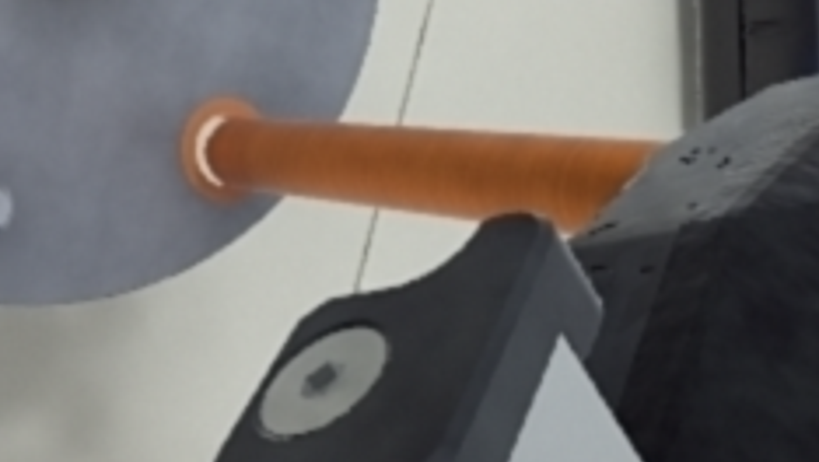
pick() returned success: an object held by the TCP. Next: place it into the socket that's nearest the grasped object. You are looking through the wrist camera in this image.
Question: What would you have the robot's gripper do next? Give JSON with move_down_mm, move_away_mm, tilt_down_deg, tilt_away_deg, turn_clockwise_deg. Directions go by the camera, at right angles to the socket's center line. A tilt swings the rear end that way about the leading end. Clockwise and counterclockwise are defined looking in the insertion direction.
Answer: {"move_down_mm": -0.2, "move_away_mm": 1.8, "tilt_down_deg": -5, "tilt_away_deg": 1, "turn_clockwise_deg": 0}
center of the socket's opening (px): (227, 150)
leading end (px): (226, 151)
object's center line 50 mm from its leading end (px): (397, 168)
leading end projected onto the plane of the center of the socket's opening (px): (218, 151)
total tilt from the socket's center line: 5 degrees
